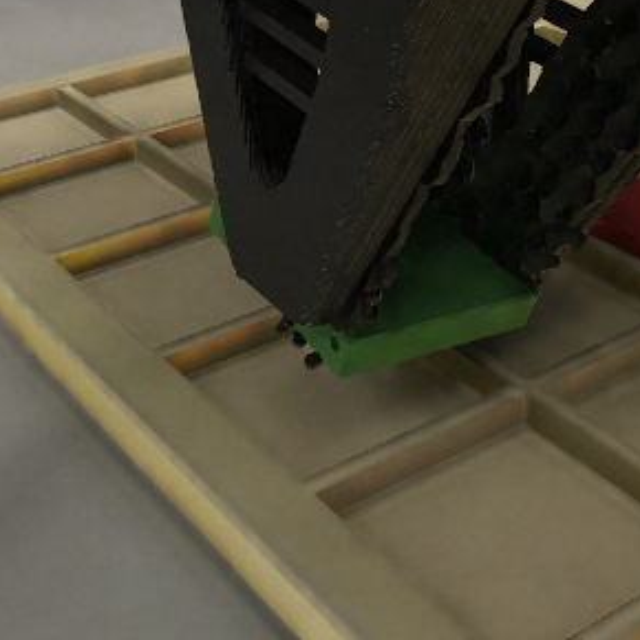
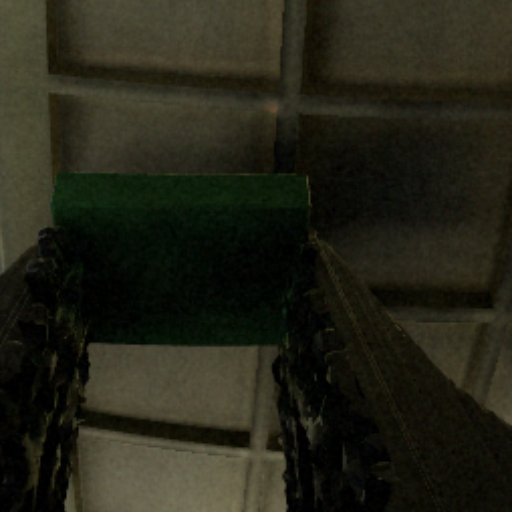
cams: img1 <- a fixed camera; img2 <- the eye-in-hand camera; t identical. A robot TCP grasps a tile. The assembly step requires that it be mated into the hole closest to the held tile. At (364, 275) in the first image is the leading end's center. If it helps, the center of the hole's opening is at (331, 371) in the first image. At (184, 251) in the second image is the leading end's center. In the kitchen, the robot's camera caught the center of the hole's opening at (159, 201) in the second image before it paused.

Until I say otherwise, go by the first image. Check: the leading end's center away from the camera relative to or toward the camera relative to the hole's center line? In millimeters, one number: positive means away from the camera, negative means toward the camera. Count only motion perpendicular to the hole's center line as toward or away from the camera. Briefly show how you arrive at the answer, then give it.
The first image: leading end at (364, 275), hole at (331, 371)
The second image: leading end at (184, 251), hole at (159, 201)
Let g be the gap along the axis, d the offset away from the first image's camera, and s the offset to the right in the first image
s ≈ 3.9 mm
In the first image it looks 10.2 mm out along the axis: 0.84 g + 0.54 d - 0.01 s = 10.2
In the second image it looks 4.3 mm out along the axis: 0.56 g - 0.79 d + 0.26 s = 4.3
Solving: g = 10.2 mm, d = 3.1 mm
Final answer: 3.1

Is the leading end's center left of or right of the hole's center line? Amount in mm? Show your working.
Leading end at (364, 275), hole at (331, 371)
Gap along the axis ≈ 10.1 mm
Pushed straight in, it lands at (365, 355)
Its miss has a component of 35.1 px right
Scale that way ≈ 9.06 px/mm
Offset = 35.1 / 9.06 = 3.9 mm
Final answer: right, 3.9 mm

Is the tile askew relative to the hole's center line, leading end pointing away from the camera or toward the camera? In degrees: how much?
away, 8°

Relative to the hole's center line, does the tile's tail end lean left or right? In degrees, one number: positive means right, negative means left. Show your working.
Leading end at (364, 275)
10 mm back along its center line: (389, 201)
If it were straight, that would be at (363, 192)
The difference has a component of 25.9 px right
At about 9.51 px/mm, that's 25.9 / 9.51 = 2.7 mm
Its tail end leans asin(2.7 / 10) = 16° that way, so its leading end points left
Final answer: 16
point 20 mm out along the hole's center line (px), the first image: (326, 206)
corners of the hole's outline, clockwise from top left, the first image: (159, 357), (356, 284), (512, 385), (298, 481)
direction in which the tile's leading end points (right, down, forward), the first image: [-0.23, 0.84, 0.49]
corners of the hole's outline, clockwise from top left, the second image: (46, 90), (278, 111), (265, 300), (57, 274)
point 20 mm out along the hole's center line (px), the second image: (120, 299)
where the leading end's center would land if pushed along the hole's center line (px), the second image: (198, 204)

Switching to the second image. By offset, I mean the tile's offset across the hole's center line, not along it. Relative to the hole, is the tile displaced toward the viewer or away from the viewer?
Toward the viewer

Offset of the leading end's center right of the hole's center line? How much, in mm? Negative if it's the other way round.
4.7

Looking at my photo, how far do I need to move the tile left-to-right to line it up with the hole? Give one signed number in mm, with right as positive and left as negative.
-4.7 mm

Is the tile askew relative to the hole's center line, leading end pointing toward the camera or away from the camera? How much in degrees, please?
toward, 13°
